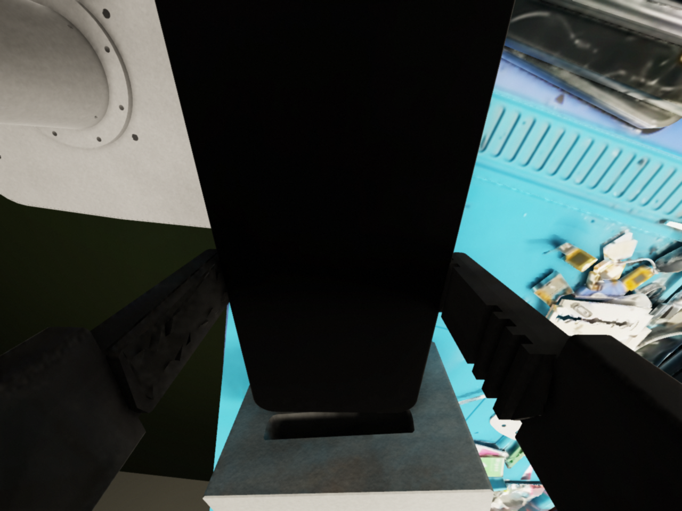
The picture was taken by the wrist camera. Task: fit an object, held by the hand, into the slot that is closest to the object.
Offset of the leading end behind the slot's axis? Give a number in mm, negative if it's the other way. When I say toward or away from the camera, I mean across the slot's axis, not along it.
-4.3
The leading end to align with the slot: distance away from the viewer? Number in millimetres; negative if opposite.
4.3
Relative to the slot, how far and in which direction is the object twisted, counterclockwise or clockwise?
It's twisted 2° counterclockwise.
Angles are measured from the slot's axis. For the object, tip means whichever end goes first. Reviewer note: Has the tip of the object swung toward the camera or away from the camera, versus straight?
The tip has swung 4° away from the camera.
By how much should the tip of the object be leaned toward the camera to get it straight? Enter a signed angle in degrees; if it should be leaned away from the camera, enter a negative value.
4°
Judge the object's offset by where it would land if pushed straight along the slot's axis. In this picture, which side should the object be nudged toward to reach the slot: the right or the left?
It should be nudged toward the left.
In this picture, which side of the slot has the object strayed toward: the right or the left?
It has strayed toward the right.
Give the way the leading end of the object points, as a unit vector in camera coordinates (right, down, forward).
[-0.01, 0.89, 0.45]
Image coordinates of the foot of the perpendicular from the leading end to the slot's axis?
(329, 397)
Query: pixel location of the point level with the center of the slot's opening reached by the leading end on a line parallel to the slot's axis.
(342, 431)
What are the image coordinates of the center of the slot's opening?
(336, 422)
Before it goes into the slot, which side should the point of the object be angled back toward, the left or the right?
It should be angled back toward the right.
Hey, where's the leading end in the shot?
(335, 406)
